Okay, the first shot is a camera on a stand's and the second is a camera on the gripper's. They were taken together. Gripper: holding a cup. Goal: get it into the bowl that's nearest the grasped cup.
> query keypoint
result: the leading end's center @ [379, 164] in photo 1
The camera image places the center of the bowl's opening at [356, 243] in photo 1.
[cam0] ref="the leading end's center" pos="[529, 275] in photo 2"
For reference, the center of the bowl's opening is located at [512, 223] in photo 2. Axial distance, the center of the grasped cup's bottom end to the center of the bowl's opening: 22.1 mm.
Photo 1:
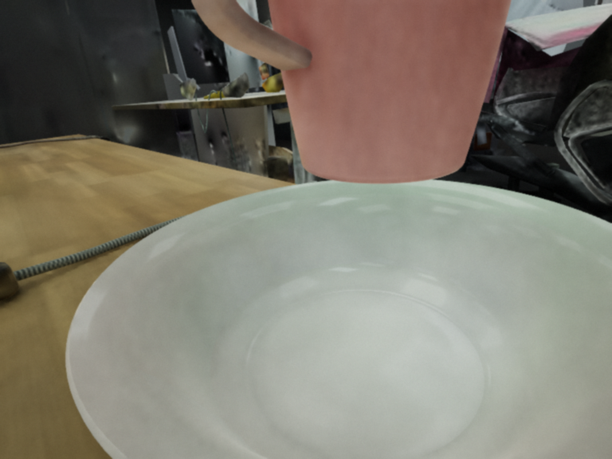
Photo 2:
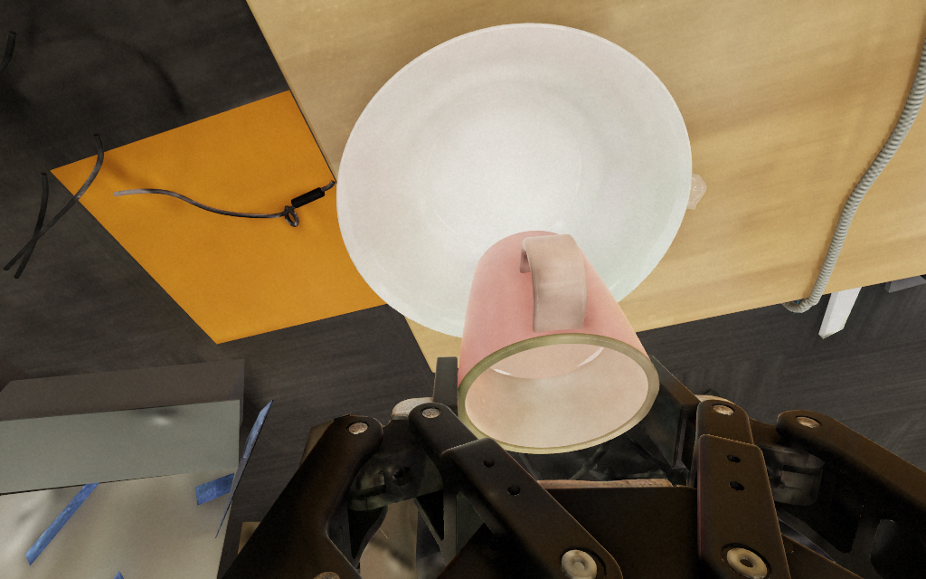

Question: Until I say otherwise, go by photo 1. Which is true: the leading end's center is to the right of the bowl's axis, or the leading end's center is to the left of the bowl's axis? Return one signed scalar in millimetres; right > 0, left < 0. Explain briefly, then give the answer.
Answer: Leading end at [379, 164], bowl at [356, 243]
Gap along the axis ≈ 22.1 mm
Pushed straight in, it lands at [379, 227]
Its miss has a component of 23.0 px right
Scale that way ≈ 3.07 px/mm
Offset = 23.0 / 3.07 = 7.5 mm
Answer: 7.5

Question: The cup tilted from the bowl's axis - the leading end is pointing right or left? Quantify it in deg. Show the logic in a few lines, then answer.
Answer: Leading end at [379, 164]
30 mm back along its center line: [382, 61]
If it were straight, that would be at [379, 61]
The difference has a component of 3.1 px right
At about 3.57 px/mm, that's 3.1 / 3.57 = 0.9 mm
Its tail end leans asin(0.9 / 30) = 2° that way, so its leading end points left
Answer: Left, 2°

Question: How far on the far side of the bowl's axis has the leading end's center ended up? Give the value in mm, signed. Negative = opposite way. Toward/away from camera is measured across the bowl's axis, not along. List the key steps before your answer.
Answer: Photo 1: leading end at [379, 164], bowl at [356, 243]
Photo 2: leading end at [529, 275], bowl at [512, 223]
Let g be the gap along the axis, d the offset away from photo 1's camera, and s the offset to the right in photo 1
s ≈ 7.5 mm
In photo 1 it looks 25.1 mm out along the axis: 0.9 g + 0.43 d - 0.02 s = 25.1
In photo 2 it looks 2.3 mm across the axis (right is positive): 0.65 d - 0.76 s = 2.3
Solving: g = 22.2 mm, d = 12.3 mm
Answer: 12.3
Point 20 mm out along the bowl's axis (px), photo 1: [355, 182]
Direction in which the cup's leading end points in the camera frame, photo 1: [0.05, 0.92, 0.39]
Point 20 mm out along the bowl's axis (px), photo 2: [518, 248]
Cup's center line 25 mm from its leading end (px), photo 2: [537, 315]
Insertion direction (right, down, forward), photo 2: [-0.03, -0.65, 0.76]
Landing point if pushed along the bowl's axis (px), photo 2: [522, 246]

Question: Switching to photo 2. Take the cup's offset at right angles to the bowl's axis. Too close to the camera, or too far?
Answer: Too far.

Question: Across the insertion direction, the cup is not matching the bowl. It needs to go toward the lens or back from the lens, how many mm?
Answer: Toward the lens, 14.3 mm.

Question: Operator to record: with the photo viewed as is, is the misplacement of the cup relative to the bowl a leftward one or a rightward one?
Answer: Rightward
